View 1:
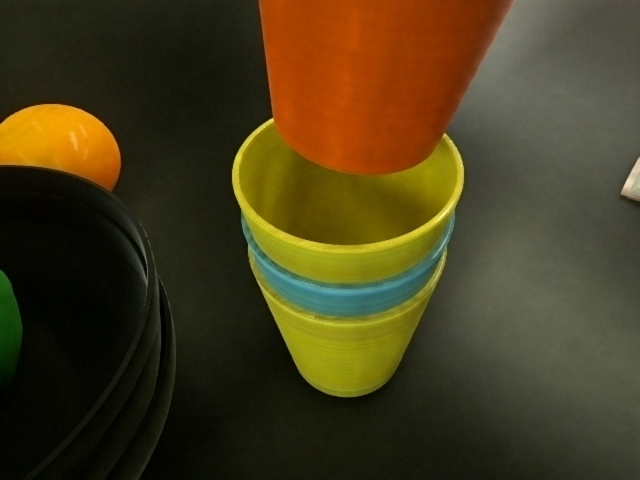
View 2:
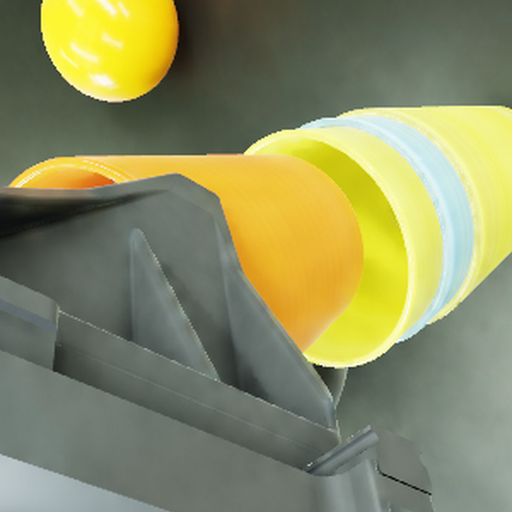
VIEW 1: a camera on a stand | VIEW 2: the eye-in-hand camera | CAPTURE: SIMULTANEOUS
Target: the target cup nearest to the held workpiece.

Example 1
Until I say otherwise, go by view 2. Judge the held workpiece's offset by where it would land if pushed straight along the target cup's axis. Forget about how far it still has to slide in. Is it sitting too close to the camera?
Yes

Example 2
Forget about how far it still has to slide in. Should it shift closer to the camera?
No

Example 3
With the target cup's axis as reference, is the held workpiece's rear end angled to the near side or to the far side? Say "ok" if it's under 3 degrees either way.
near side

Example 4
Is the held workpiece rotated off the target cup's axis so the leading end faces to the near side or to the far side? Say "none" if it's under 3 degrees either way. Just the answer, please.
far side
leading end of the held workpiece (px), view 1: [356, 123]
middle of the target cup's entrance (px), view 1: [346, 164]
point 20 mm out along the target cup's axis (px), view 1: [347, 114]
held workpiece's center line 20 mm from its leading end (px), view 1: [366, 68]
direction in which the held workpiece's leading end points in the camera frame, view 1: [-0.10, 0.68, 0.73]
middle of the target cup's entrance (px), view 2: [308, 252]
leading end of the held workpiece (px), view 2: [286, 242]
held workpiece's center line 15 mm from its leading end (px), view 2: [257, 254]
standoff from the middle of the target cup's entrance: 12 mm
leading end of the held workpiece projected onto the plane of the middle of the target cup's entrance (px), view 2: [311, 232]
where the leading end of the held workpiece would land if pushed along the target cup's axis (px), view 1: [355, 152]
